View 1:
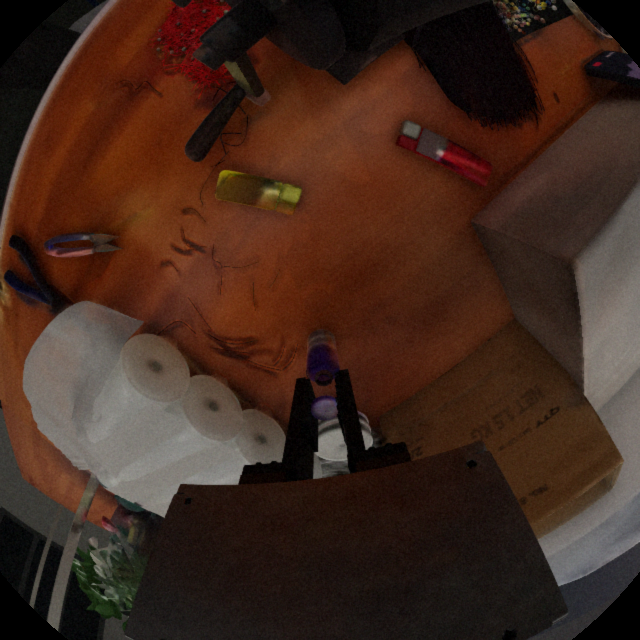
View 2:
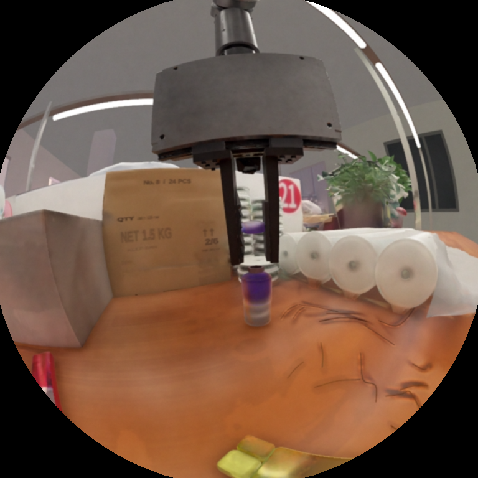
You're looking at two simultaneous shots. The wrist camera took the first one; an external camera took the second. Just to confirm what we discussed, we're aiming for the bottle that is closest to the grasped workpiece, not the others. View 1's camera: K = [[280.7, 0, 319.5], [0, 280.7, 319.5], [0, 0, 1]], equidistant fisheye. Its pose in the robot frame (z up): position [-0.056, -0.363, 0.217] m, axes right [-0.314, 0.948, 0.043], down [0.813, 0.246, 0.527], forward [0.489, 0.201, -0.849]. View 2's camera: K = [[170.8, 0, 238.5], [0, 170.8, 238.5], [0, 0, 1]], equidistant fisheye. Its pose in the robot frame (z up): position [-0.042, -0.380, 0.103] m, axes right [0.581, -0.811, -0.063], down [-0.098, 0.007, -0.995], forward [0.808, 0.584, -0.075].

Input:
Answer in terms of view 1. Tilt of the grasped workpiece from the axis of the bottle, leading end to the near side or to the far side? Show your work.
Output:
If it were straight, the grasped workpiece would be seen about 49° from end-on
It's seen about 37° from end-on
Its back end leans 49 - 37 = 12° to the near side, so its leading end points to the far side
Answer: Far side

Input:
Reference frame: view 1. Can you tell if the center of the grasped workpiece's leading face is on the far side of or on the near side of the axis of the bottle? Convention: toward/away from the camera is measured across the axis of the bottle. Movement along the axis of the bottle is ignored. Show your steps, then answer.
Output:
View 1: leading end at (325, 404), bottle at (323, 380)
View 2: leading end at (253, 231), bottle at (256, 266)
Let g be the gap along the axis, d the offset away from view 1's camera, and s the offset to the right in view 1
s ≈ -0.3 mm
In view 1 it looks 16.0 mm out along the axis: 0.7 g + 0.72 d = 16.0
In view 2 it looks 27.2 mm out along the axis: 0.97 g + 0.24 d + 0.04 s = 27.2
Solving: g = 29.7 mm, d = -6.7 mm
Answer: Near side
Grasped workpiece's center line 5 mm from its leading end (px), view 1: (325, 409)
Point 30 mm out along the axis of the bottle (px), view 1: (326, 411)
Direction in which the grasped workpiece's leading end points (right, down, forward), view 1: [0.01, -0.33, 0.94]
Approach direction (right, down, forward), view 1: [-0.04, -0.53, 0.85]
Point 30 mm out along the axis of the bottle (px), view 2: (254, 230)
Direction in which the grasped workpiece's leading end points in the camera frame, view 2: [0.08, 0.95, 0.30]
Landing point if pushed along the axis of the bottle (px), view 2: (255, 268)
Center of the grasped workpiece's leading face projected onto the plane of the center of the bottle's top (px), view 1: (322, 373)
